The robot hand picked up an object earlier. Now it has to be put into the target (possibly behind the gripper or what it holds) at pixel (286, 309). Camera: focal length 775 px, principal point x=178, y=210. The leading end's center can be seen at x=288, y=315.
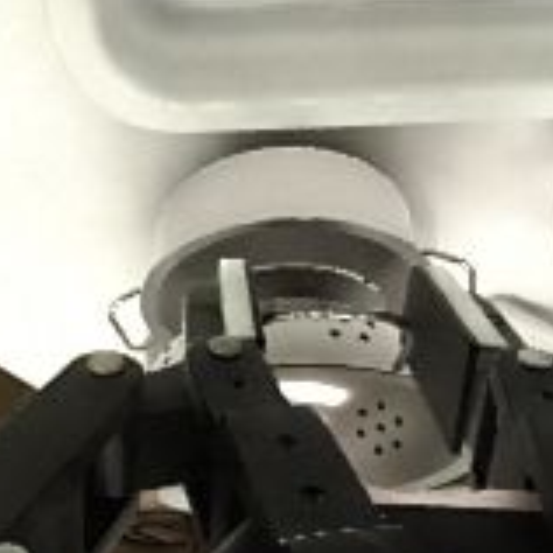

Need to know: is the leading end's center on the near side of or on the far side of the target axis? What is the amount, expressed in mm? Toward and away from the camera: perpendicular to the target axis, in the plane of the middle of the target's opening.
Hard to tell from this view: probably between 31.0 mm to the near side and 21.0 mm to the near side. I'd look again from closer, or from another side.
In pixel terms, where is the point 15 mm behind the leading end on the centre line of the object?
x=291, y=362
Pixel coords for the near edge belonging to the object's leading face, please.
x=284, y=263
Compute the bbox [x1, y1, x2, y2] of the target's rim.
[153, 228, 424, 371]
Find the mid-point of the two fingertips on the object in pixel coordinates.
x=323, y=303
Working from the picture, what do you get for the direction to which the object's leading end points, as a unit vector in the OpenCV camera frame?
[0.04, -0.80, 0.60]
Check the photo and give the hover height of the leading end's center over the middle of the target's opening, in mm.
19.2
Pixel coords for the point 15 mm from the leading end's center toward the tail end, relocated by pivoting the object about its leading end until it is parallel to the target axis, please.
x=291, y=361
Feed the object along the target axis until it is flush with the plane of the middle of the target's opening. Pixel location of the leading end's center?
x=284, y=262
